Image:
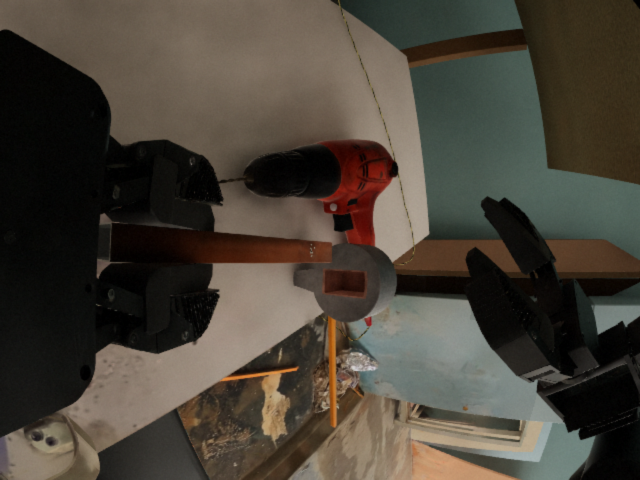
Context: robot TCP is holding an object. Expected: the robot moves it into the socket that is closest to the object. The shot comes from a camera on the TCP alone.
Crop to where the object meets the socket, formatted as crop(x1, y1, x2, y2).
crop(190, 130, 440, 380)
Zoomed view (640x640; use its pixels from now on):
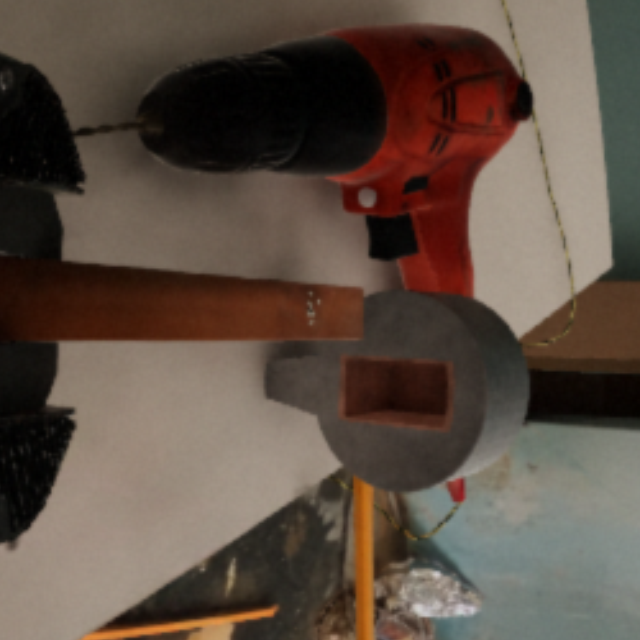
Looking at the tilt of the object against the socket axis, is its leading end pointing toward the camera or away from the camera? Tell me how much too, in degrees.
Away, 3 deg
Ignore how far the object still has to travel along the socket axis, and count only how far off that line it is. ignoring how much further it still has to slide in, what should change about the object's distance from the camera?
make it closer
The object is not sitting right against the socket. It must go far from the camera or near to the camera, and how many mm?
Near to the camera, by 15.8 mm.
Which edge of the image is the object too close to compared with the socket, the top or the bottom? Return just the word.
top
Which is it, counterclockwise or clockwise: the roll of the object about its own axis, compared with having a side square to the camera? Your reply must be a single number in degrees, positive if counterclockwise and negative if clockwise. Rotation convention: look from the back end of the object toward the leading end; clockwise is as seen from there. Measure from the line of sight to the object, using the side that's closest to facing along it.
0
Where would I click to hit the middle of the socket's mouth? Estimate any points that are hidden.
[394, 392]
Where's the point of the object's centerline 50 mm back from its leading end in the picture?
[228, 308]
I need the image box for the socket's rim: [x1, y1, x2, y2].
[344, 358, 448, 428]
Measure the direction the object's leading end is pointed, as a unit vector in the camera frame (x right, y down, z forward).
[0.54, 0.05, 0.84]
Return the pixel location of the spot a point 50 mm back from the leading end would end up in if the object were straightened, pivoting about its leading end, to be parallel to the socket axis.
[222, 309]
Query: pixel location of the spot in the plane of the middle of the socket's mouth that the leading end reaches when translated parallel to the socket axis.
[356, 313]
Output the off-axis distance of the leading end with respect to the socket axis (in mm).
34.8 mm
